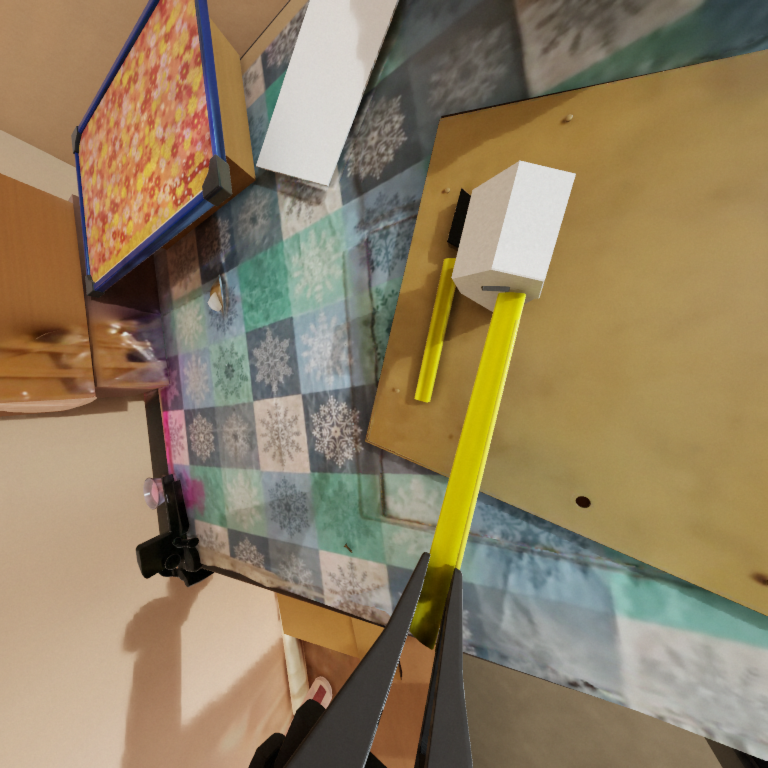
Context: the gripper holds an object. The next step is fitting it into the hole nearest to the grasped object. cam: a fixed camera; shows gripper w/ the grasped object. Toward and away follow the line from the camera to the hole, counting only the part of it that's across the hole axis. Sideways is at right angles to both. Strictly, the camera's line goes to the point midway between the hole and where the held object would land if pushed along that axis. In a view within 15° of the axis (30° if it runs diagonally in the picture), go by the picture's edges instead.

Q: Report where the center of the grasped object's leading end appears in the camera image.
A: [511, 295]
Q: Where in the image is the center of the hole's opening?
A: [495, 288]
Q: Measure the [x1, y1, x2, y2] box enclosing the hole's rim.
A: [480, 285, 510, 291]
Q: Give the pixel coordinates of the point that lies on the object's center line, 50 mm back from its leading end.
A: [487, 387]
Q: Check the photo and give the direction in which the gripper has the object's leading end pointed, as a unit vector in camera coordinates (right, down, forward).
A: [0.26, -0.96, 0.03]
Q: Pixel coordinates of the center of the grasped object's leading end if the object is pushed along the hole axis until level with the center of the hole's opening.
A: [512, 290]
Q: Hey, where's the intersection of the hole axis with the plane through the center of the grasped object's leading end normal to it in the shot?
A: [494, 293]
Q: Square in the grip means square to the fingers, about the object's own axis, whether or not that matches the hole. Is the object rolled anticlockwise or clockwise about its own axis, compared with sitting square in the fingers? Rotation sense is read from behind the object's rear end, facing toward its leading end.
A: Anticlockwise
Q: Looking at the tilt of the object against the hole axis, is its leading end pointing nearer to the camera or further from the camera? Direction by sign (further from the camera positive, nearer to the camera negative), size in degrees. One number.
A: 9.6
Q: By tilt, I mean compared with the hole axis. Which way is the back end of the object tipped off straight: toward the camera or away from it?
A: The back end is tipped toward the camera.
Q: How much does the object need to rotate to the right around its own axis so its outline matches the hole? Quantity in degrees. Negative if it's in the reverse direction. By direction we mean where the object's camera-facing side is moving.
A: 0.3
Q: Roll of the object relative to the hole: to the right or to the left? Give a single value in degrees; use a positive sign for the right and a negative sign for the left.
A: -0.3
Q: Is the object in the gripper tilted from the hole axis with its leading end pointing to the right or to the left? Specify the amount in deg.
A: Left, 0.5 deg
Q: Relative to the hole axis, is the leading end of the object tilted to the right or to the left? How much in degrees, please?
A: Left, 0.5 deg
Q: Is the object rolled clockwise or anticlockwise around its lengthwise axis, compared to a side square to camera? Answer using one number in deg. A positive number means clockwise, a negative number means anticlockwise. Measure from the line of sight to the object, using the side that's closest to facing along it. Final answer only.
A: -5.1
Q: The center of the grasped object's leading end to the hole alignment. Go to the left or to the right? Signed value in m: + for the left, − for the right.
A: 0.0085
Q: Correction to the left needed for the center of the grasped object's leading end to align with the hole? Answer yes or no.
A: Yes
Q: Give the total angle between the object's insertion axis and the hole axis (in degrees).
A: 9.6 deg
